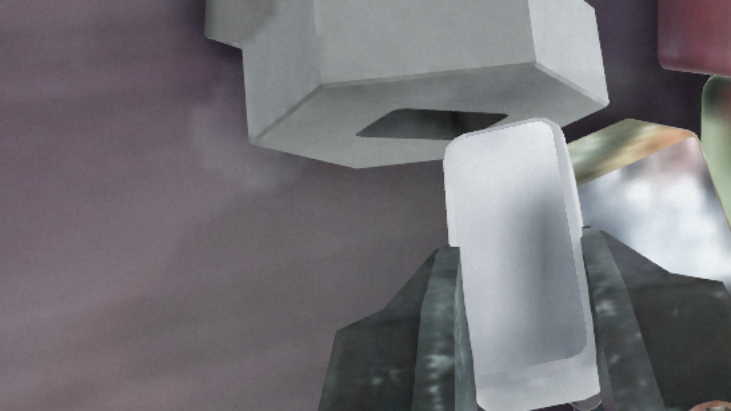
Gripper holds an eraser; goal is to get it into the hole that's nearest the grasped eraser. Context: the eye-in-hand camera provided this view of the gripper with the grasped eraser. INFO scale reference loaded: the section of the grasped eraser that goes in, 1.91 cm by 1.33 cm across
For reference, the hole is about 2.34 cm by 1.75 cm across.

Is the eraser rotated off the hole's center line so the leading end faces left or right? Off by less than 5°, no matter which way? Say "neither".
neither

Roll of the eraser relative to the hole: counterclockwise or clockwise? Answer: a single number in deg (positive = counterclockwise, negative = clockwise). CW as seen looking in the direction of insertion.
43

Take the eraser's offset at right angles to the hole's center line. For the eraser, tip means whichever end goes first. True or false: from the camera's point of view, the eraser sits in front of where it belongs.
True

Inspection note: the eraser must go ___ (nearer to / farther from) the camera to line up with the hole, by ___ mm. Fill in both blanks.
Farther from, 15 mm

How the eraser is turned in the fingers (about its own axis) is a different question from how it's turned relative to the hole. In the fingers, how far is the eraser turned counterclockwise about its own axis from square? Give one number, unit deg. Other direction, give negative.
8

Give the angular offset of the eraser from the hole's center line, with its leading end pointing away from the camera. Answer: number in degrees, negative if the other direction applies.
23

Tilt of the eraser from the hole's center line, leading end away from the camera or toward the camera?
away

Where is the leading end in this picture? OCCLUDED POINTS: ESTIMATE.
(507,146)

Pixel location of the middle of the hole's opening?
(431,125)

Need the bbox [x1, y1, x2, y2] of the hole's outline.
[351, 107, 512, 140]

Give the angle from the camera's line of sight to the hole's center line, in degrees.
75°

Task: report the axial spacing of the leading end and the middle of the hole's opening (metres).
0.009 m

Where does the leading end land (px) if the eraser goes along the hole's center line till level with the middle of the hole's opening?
(500,92)

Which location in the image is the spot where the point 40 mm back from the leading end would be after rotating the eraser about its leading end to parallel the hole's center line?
(541,400)
